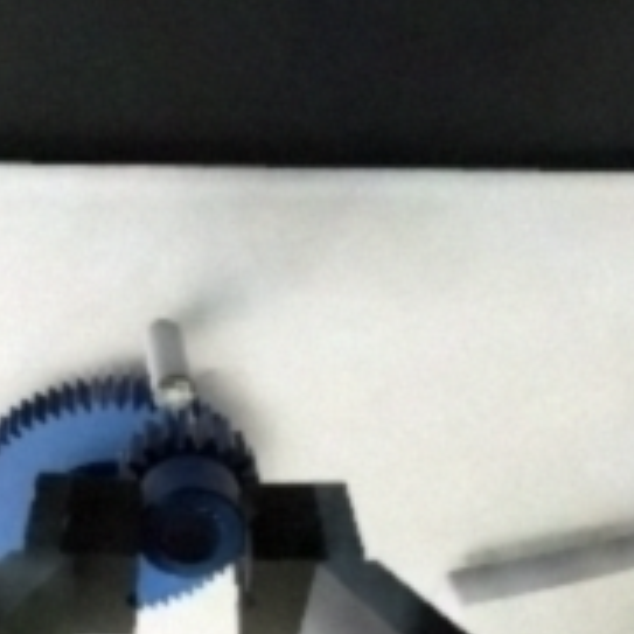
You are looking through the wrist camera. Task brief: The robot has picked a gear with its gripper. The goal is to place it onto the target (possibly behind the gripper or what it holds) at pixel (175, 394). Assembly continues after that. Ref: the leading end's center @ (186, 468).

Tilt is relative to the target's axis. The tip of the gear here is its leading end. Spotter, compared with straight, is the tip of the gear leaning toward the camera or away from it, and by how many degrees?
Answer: Away from the camera, 12°
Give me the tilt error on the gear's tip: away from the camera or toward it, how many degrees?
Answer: Away from the camera, 12°
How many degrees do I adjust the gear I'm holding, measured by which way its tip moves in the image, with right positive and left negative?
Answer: -3°
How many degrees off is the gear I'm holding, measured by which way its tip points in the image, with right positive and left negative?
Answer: 3°
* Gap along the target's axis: 0.0189 m
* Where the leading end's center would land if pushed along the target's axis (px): (174, 403)
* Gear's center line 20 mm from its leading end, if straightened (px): (203, 554)
